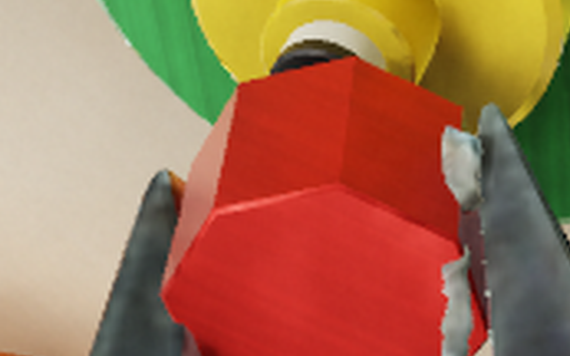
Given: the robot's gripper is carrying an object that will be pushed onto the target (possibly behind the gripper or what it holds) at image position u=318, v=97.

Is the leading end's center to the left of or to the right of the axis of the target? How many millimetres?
right, 4.1 mm

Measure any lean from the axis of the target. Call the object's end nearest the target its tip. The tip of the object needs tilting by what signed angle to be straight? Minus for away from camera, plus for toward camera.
+8°

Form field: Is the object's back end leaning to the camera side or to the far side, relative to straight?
The back end leans 8° to the camera side.

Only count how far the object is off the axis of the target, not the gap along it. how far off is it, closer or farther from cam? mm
farther, 3.1 mm

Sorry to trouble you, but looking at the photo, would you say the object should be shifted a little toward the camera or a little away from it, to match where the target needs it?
toward

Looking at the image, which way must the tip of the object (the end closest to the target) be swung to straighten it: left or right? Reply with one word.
right

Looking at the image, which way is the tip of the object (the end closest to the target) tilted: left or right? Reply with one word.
left

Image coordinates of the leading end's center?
(341, 177)

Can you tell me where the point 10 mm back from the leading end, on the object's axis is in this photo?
(330, 269)

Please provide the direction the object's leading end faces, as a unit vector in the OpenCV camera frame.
[0.11, -0.61, 0.79]

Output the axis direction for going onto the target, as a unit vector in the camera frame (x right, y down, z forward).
[0.33, -0.62, 0.71]

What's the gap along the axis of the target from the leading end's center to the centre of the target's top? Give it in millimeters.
3.1 mm

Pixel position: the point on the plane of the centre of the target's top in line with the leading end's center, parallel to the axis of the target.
(355, 151)

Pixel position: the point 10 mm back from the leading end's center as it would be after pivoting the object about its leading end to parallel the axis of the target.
(296, 270)
